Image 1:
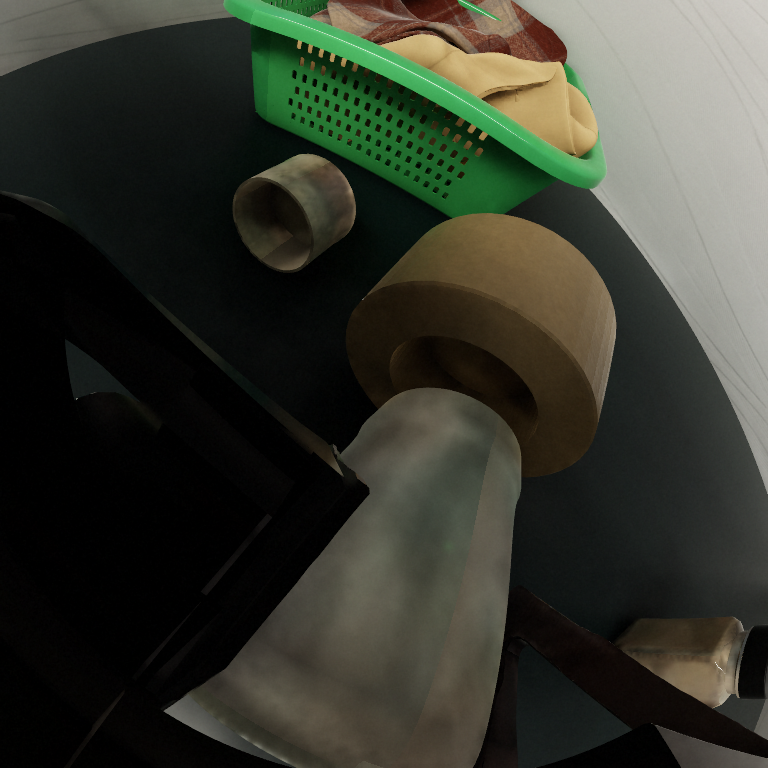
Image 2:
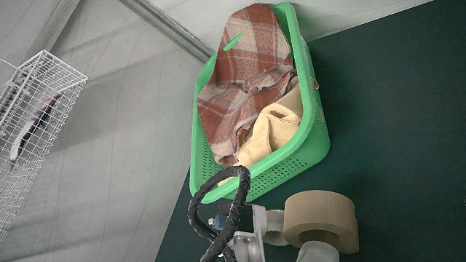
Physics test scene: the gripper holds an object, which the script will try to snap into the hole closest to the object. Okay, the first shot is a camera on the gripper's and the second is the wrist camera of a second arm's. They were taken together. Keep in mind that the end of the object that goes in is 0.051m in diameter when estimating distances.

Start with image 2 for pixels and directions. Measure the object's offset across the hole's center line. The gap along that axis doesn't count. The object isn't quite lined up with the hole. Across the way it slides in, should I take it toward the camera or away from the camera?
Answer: away
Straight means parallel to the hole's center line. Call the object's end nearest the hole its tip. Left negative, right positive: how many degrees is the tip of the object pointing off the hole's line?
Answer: 10°
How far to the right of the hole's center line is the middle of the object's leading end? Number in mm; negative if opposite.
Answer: 1.6
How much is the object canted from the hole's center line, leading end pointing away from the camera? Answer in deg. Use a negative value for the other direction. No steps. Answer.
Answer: 11
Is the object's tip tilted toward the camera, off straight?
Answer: No.
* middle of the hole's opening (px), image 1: (460, 399)
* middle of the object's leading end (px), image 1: (445, 450)
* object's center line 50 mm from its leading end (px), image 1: (375, 597)
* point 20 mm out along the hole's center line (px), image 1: (433, 447)
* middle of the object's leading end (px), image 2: (320, 252)
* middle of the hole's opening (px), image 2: (318, 238)
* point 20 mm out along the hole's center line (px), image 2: (318, 253)
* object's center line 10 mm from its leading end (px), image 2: (318, 259)
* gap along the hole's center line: 19.1 mm
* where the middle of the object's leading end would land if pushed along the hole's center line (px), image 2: (320, 237)
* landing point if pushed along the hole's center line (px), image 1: (470, 403)
